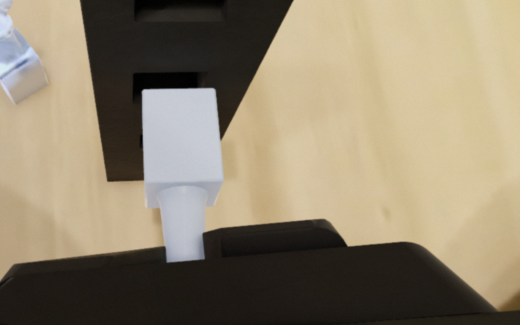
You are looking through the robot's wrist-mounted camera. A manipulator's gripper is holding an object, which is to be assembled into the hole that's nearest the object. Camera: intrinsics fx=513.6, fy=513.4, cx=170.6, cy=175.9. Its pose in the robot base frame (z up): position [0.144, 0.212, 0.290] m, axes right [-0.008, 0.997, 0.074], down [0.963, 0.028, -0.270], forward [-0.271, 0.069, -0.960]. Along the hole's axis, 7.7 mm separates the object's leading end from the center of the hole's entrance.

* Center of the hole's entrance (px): (168, 88)
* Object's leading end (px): (176, 106)
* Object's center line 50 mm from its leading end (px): (185, 247)
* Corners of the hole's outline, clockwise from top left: (133, 72), (208, 71), (198, 102), (132, 103)
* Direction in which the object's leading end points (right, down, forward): [-0.05, -0.92, 0.39]
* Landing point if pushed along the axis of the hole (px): (175, 86)

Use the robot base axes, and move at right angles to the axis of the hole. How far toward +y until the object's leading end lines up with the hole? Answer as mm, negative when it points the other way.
-2.5

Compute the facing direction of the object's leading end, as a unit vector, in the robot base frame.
[-0.99, -0.05, -0.13]

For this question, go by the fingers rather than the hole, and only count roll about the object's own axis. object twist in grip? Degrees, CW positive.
+8°

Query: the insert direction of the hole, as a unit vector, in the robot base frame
[-1.00, -0.06, 0.00]

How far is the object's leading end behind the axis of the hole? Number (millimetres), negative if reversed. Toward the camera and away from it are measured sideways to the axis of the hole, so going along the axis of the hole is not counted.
-1.7

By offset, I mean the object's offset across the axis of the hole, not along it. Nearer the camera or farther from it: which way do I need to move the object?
Farther from it.

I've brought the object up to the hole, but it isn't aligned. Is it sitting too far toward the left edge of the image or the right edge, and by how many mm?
The right edge, 2.7 mm

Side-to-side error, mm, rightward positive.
2.7 mm

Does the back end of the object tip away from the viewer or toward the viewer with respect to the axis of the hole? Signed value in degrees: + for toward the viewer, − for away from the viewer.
+7

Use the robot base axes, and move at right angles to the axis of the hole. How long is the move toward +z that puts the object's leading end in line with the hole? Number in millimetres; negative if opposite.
-2.0
